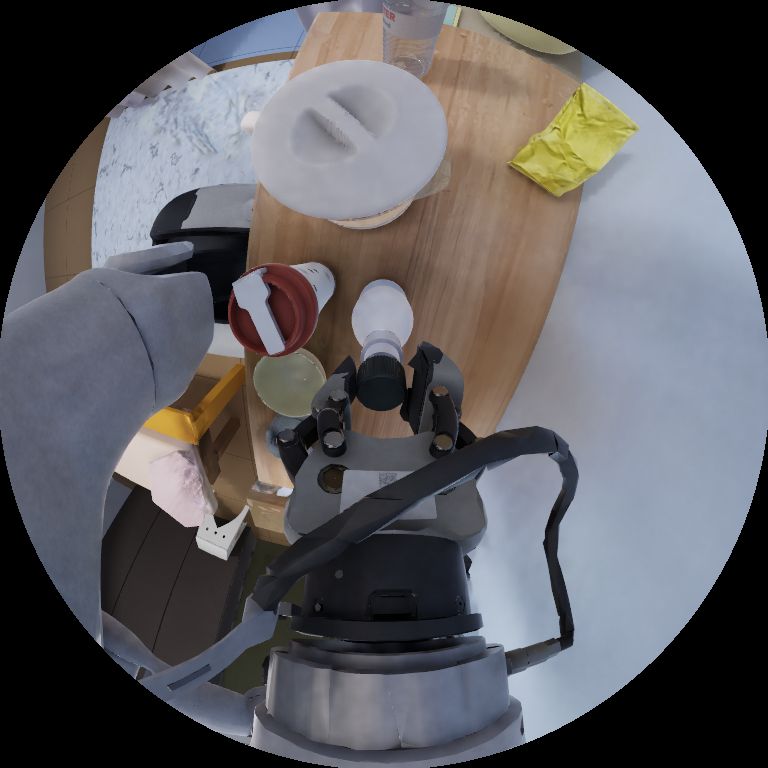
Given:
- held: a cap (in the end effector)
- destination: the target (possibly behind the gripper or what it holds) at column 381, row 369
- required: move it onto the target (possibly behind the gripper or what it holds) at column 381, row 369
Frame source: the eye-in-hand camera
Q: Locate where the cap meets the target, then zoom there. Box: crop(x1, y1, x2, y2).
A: crop(330, 330, 430, 430)
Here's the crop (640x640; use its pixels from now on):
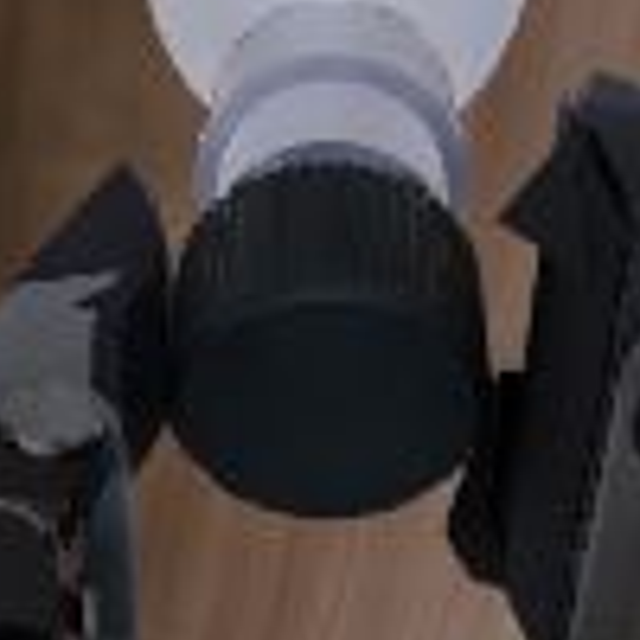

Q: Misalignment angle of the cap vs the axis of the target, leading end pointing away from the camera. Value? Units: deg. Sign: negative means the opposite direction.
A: -11

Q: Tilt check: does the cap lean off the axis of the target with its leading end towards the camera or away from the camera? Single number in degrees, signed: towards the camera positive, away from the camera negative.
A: +11
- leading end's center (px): (328,285)
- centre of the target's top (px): (330,252)
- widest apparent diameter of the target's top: 244 px
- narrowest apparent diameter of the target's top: 215 px
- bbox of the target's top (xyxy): [208, 140, 451, 357]
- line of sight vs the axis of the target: 27 degrees
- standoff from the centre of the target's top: 8.0 mm
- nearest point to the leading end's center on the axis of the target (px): (329,287)
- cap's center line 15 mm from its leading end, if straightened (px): (327,359)
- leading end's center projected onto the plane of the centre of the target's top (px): (329,250)
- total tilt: 11 degrees
